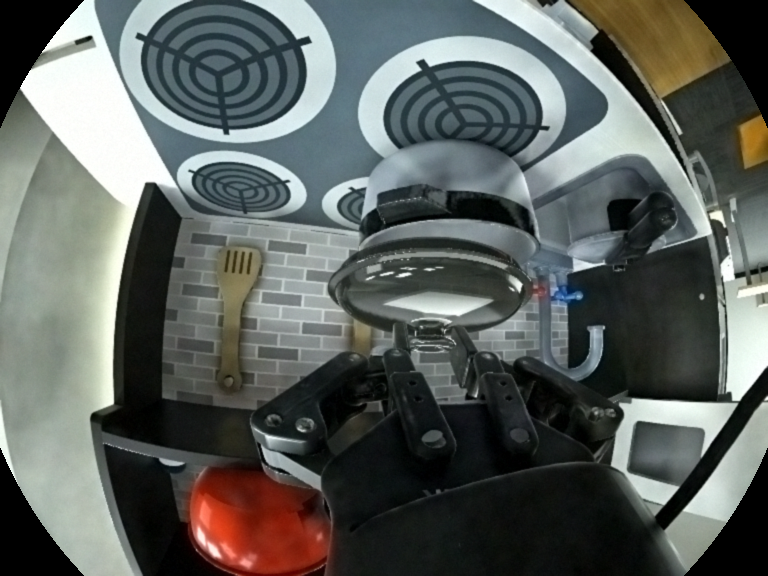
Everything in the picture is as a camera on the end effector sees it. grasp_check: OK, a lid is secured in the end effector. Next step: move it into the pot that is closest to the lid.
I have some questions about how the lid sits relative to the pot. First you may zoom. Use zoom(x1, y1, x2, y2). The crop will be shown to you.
zoom(160, 10, 620, 470)
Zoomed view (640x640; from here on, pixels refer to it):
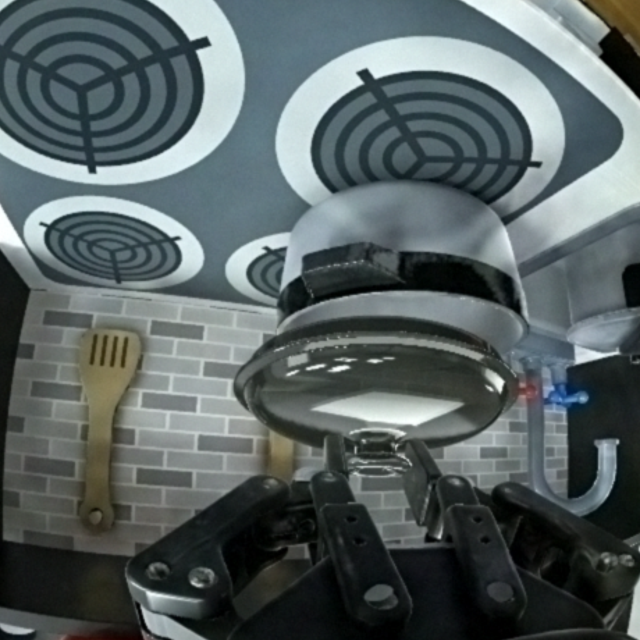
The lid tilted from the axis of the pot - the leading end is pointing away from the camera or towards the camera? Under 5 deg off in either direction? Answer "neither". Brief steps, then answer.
If it were straight, the lid would be seen about 79° from end-on
It's seen about 67° from end-on
Its tail end leans 79 - 67 = 12° towards the camera, so its leading end points away from the camera
=> Away
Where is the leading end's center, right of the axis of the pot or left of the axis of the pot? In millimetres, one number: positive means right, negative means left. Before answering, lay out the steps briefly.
Leading end at x=376, y=383, pot at x=402, y=343
Gap along the axis ≈ 23.4 mm
Pushed straight in, it lands at x=376, y=333
Its miss has a component of 26.1 px left
Scale that way ≈ 2.1 px/mm
Offset = 26.1 / 2.1 = 12.4 mm
=> -12.4
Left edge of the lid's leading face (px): x=254, y=385
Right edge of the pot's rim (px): x=517, y=343
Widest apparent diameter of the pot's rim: 240 px
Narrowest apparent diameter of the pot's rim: 75 px
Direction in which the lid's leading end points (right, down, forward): [0.06, -0.92, 0.38]
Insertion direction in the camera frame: [0.04, -0.98, 0.18]
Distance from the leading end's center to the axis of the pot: 20.7 mm
